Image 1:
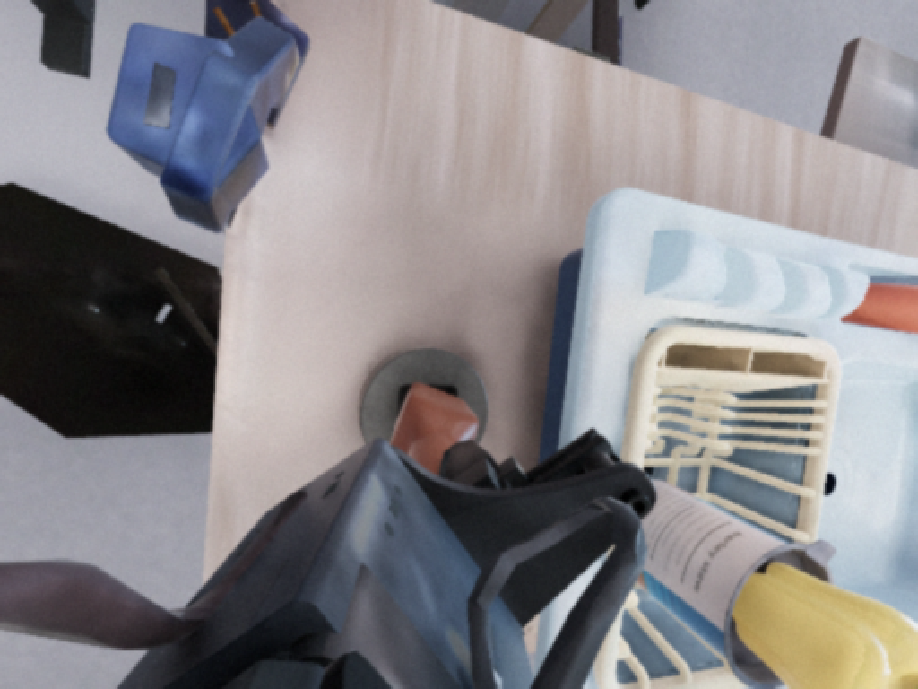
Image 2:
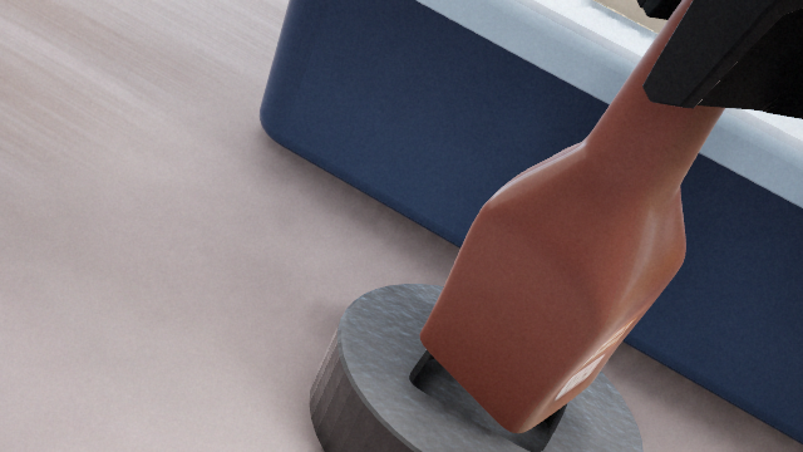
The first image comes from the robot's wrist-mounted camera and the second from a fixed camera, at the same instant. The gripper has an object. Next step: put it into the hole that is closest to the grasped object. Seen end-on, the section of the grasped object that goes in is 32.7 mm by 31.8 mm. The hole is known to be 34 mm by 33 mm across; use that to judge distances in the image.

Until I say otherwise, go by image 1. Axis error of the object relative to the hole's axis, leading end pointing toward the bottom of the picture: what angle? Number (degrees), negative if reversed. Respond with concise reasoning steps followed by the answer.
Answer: Leading end at (430, 417)
50 mm back along its center line: (432, 449)
If it were straight, that would be at (459, 443)
The difference has a component of 4.7 px toward the bottom of the picture
At about 2.29 px/mm, that's 4.7 / 2.29 = 2.1 mm
Its back end leans asin(2.1 / 50) = 2° that way, so its leading end points toward the top of the picture
Final answer: -2
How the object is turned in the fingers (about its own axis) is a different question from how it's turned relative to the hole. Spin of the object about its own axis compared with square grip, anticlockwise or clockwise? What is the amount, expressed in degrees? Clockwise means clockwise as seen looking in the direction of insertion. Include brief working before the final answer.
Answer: Across its leading end, its midline runs from (402, 406) to (458, 428)
Square in the fingers, that would run from (412, 393) to (447, 441)
So it's rolled about 33° anticlockwise
Final answer: 33° anticlockwise
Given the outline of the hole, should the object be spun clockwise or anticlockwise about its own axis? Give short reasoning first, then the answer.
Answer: Across its leading end, its midline runs from (402, 406) to (458, 428)
Matched to the hole, that would run from (400, 415) to (460, 419)
So it's rolled about 18° clockwise
Final answer: anticlockwise
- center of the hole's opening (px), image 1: (427, 414)
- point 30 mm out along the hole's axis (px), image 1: (442, 427)
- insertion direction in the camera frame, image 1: [-0.31, -0.06, 0.95]
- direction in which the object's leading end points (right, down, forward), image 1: [-0.08, -0.11, 0.99]
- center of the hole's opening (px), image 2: (493, 383)
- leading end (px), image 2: (507, 358)
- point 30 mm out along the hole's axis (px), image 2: (552, 275)
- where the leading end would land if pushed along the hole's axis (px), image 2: (494, 384)
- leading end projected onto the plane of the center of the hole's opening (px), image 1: (427, 414)
